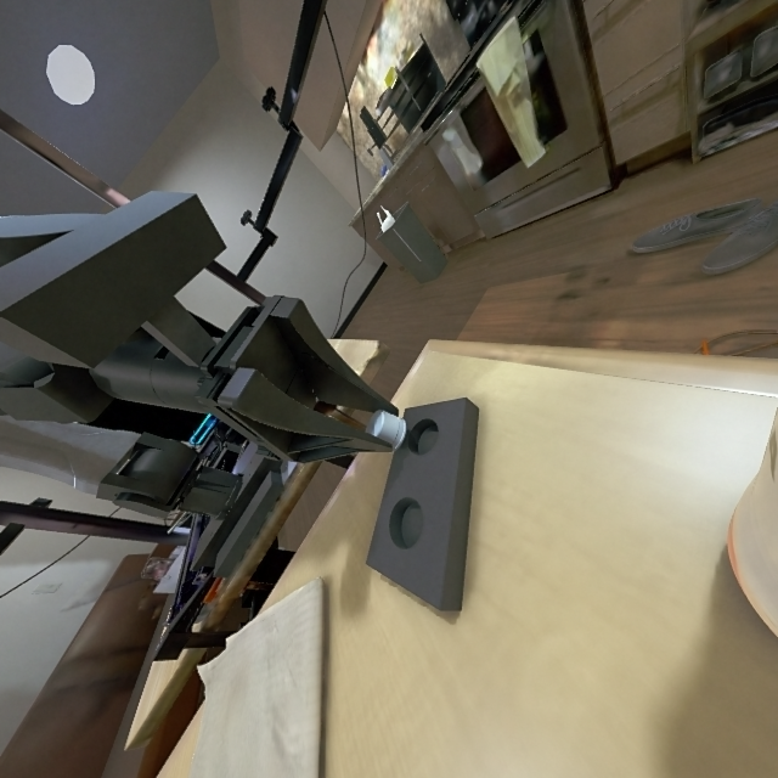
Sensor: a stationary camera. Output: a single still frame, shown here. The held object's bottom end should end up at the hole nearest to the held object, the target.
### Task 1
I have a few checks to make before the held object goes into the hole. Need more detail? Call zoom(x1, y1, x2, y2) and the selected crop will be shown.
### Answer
zoom(330, 390, 460, 520)
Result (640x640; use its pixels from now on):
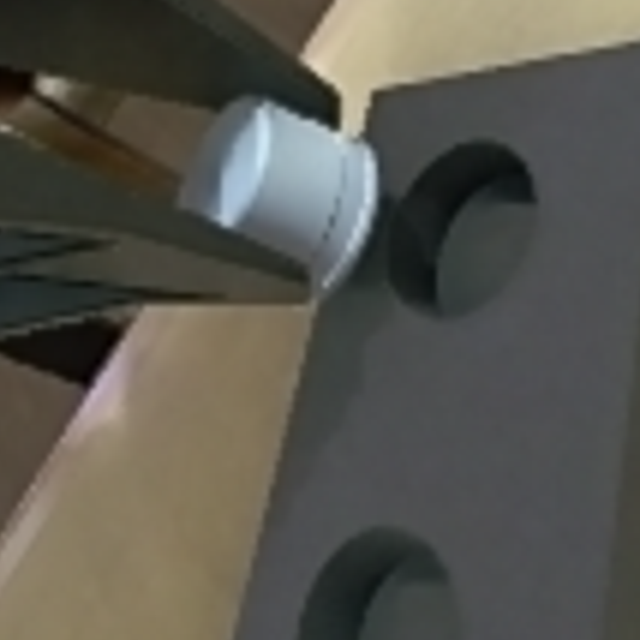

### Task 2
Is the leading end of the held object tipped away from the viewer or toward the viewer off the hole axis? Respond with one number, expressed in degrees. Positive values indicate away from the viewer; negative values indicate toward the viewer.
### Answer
-9

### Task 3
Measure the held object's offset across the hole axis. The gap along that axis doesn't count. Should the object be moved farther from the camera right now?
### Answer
No

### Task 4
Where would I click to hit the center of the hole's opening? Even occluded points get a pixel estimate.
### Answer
(458, 226)

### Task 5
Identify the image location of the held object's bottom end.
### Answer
(325, 220)

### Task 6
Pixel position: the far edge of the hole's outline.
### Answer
(402, 196)

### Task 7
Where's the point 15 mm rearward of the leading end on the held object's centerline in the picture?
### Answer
(256, 191)

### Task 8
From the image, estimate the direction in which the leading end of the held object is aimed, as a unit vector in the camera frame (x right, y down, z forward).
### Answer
[0.82, 0.42, 0.37]

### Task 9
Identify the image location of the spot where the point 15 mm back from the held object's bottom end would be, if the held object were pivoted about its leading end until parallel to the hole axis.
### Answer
(266, 187)

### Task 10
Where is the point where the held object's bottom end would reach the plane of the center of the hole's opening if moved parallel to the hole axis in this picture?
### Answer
(366, 243)

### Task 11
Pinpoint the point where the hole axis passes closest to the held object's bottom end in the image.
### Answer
(417, 202)
